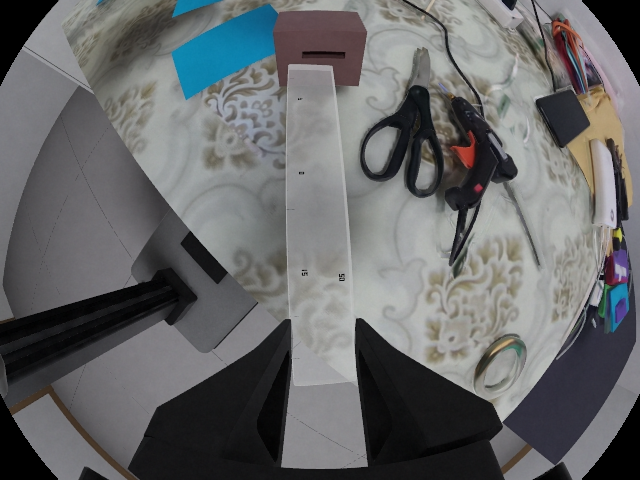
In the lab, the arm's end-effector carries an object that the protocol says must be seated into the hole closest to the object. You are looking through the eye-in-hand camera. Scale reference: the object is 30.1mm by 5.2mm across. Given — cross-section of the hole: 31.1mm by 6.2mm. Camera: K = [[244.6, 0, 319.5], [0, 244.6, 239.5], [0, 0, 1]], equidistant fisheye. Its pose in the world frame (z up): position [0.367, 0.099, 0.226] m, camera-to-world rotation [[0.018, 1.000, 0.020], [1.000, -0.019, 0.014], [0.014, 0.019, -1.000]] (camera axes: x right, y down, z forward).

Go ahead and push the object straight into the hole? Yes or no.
No. Tilt the object's tail end 8° toward the viewer, pivoting on its leading end. Roll it 5° anticlockwise, as seen from its tail end. Move the object 9.6 mm to the right and 3.5 mm toward the viewer. Then guide it straight in.
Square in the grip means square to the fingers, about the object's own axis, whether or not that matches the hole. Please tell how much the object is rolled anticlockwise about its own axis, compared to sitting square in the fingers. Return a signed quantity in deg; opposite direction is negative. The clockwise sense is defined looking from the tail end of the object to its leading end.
-7
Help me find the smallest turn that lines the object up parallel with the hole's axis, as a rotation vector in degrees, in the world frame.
[0, -8, -1]
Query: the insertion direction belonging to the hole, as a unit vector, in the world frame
[-0.94, -0.01, -0.34]
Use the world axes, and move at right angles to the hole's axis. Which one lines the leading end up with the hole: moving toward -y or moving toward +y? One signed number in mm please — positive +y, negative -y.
9.5
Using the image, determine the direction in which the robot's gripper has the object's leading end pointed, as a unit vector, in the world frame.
[-0.98, -0.03, -0.20]
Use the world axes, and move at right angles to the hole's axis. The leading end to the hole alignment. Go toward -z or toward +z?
+z
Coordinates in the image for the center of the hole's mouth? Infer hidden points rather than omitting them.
(323, 54)
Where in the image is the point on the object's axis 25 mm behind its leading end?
(311, 90)
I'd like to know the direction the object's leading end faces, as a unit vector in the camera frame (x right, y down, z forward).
[-0.05, -0.98, 0.18]
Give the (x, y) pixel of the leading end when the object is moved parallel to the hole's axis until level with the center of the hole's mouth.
(310, 59)
